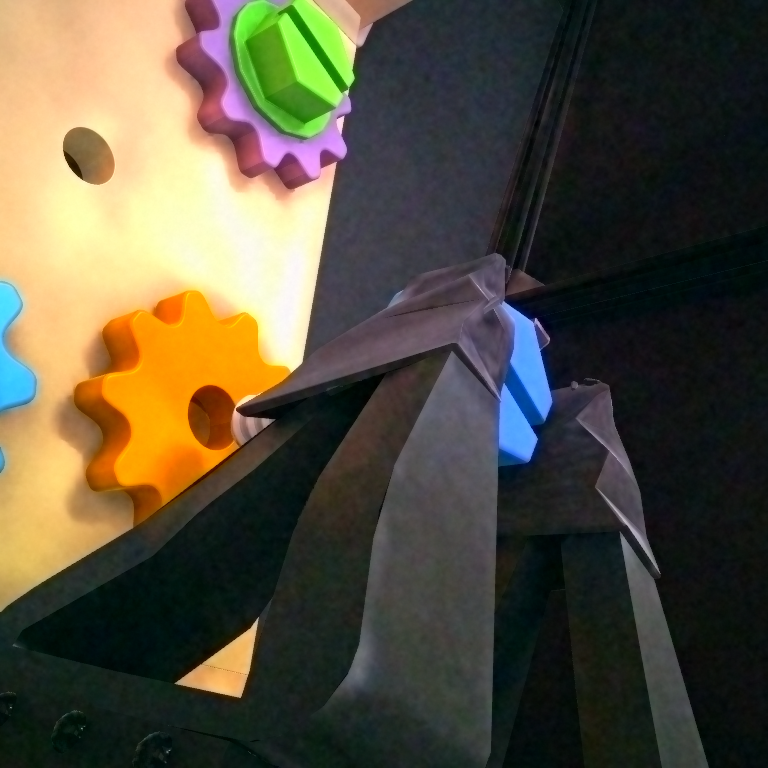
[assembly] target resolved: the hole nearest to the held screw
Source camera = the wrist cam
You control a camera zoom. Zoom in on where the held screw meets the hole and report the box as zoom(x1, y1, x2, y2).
zoom(130, 340, 320, 530)
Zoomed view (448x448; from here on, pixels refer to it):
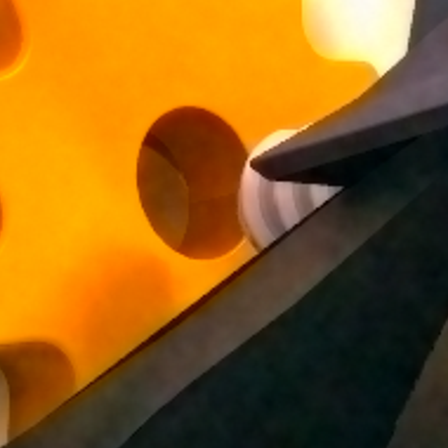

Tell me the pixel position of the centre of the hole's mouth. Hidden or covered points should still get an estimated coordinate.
(198, 182)

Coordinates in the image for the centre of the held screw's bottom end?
(280, 195)

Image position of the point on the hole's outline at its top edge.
(181, 106)

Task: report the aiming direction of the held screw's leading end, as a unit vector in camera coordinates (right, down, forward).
[-0.77, 0.16, 0.62]

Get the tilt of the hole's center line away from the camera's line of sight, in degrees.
42

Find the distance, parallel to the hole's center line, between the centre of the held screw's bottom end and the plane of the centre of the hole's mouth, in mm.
12 mm

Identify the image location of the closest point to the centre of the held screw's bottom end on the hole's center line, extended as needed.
(295, 160)

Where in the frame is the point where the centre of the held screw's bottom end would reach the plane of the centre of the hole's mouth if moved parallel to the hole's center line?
(182, 217)

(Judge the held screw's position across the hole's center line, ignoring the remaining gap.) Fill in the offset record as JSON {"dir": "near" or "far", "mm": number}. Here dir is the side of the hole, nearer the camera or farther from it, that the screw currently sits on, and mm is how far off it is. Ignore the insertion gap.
{"dir": "near", "mm": 3}

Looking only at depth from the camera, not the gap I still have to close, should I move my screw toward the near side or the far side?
Toward the far side.

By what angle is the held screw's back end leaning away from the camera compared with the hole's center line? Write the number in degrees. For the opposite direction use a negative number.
-2

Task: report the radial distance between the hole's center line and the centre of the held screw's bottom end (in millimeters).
4
